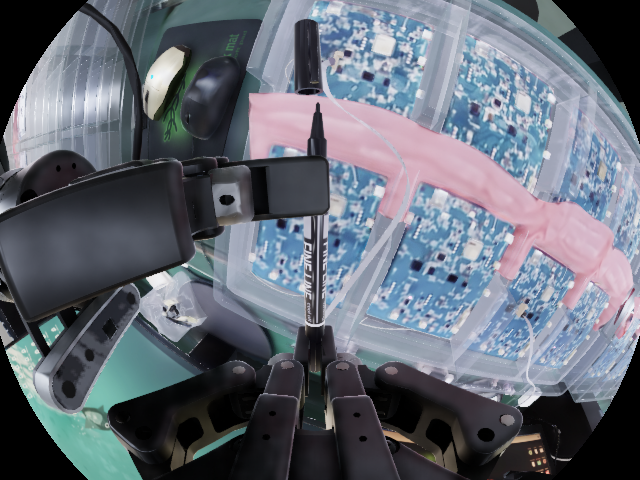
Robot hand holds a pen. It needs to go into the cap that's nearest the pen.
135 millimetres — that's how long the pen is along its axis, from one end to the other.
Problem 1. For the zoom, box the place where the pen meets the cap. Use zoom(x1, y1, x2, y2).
zoom(270, 70, 370, 170)
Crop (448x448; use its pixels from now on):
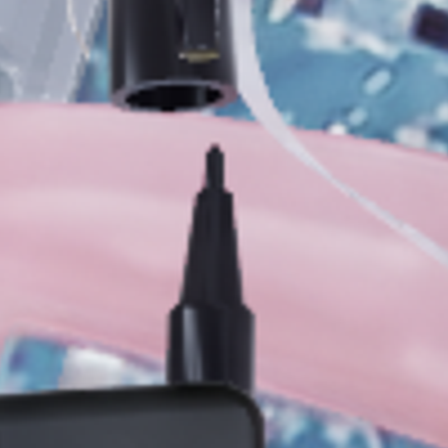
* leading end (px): [214, 144]
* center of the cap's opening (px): [174, 97]
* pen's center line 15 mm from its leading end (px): [211, 314]
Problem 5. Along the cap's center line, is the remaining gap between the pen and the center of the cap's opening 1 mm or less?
no
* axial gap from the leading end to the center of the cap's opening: 4 mm
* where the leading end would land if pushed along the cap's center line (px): [212, 96]
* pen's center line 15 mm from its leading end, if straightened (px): [221, 314]
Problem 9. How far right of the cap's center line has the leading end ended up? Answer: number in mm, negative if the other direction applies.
3
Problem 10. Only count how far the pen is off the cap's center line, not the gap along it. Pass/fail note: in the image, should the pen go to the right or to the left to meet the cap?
To the left
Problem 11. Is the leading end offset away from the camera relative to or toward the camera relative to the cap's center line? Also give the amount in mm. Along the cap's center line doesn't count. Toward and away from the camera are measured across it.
0 mm
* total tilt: 3 deg
